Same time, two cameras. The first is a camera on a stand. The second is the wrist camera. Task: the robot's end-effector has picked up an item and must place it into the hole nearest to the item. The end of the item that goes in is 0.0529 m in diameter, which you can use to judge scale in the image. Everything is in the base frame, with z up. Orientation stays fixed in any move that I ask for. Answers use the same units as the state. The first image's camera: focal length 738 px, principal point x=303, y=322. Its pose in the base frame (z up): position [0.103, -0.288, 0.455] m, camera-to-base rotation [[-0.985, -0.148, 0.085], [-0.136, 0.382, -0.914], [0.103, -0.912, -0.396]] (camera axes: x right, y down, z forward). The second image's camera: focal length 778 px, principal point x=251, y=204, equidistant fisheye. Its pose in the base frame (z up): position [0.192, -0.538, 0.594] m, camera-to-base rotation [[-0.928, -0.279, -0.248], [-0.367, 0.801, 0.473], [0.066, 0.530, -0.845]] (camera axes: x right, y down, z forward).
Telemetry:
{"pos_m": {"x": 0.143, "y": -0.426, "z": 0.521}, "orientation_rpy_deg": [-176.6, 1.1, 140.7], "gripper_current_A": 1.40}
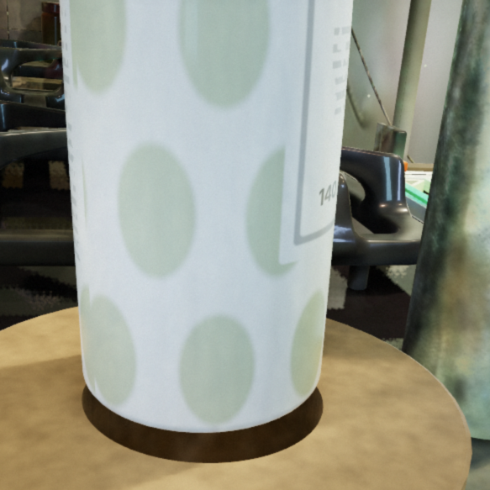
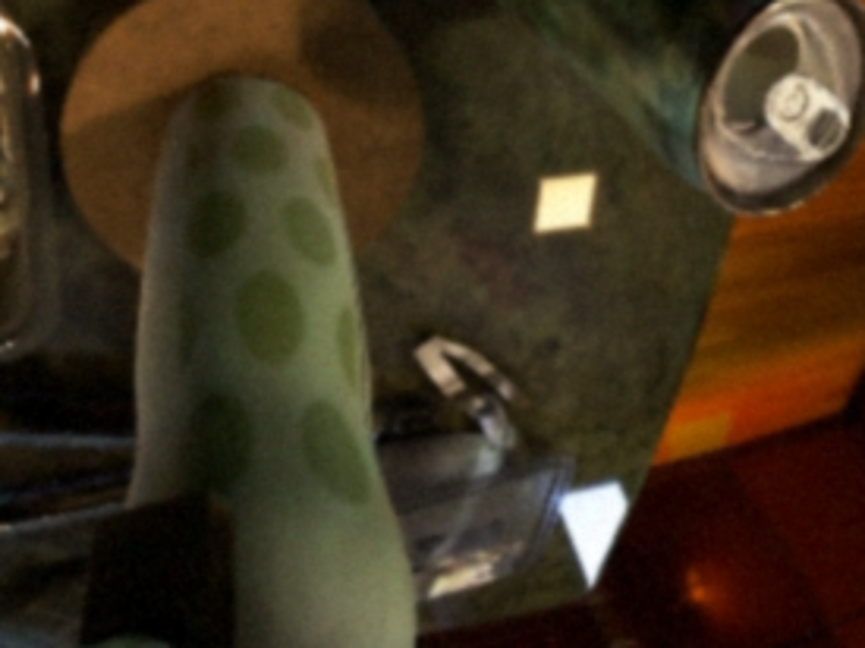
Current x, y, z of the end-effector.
{"x": 0.143, "y": -0.426, "z": 0.521}
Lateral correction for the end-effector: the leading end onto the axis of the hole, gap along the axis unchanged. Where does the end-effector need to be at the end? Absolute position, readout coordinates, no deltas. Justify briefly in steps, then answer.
Now at {"x": 0.143, "y": -0.426, "z": 0.521}
Move by {"x": -0.001, "y": 0.003, "z": 0.000}
x: 0.143 - 0.001 = 0.142
y: -0.426 + 0.003 = -0.423
z: 0.521 + 0.000 = 0.521
Final answer: {"x": 0.142, "y": -0.423, "z": 0.521}
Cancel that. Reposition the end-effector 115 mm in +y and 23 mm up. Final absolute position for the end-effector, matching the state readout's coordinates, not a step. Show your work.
Now at {"x": 0.143, "y": -0.426, "z": 0.521}
Move by {"x": 0.000, "y": 0.115, "z": 0.023}
x: 0.143 + 0.000 = 0.143
y: -0.426 + 0.115 = -0.311
z: 0.521 + 0.023 = 0.544
Final answer: {"x": 0.143, "y": -0.311, "z": 0.544}
